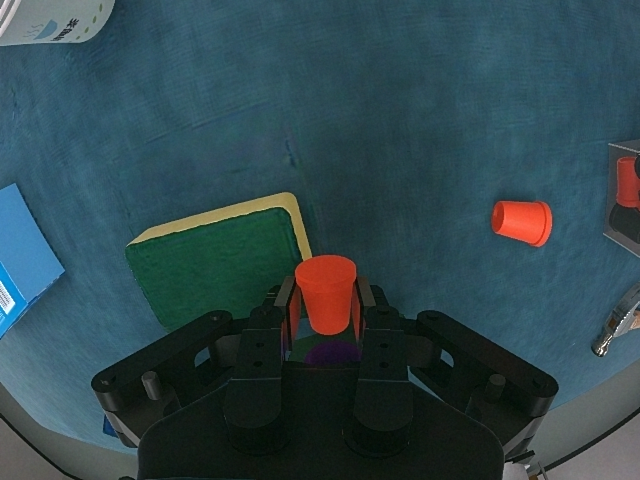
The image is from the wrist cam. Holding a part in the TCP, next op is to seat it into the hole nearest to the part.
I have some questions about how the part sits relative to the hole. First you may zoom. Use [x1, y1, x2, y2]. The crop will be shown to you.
[230, 220, 430, 420]
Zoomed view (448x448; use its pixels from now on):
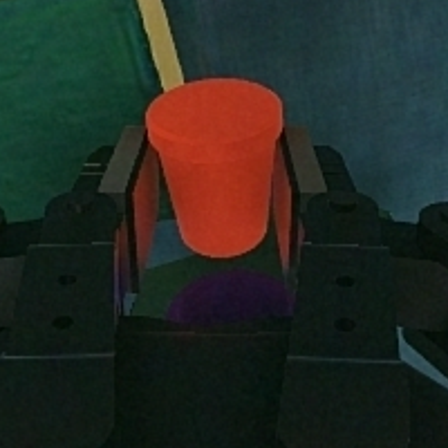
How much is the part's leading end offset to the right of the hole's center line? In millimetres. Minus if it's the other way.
-1
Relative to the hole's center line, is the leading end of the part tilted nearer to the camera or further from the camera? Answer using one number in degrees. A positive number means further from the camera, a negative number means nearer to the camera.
-2
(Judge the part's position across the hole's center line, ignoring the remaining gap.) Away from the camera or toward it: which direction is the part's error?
Away from the camera.
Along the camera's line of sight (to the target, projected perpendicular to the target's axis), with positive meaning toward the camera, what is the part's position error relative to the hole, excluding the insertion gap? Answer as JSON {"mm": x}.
{"mm": -11}
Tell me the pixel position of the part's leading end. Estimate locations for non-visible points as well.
(224, 231)
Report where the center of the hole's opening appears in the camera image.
(234, 315)
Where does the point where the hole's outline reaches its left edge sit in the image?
(177, 319)
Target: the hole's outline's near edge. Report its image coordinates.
(237, 358)
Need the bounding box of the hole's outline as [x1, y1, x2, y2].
[177, 276, 291, 358]
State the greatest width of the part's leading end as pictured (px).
86 px
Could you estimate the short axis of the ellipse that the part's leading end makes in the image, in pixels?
53 px
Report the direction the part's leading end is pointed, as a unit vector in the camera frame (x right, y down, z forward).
[0.08, 0.92, 0.38]
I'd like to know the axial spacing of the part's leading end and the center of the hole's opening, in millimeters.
18 mm
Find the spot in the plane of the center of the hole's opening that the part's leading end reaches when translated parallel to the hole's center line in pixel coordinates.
(228, 284)
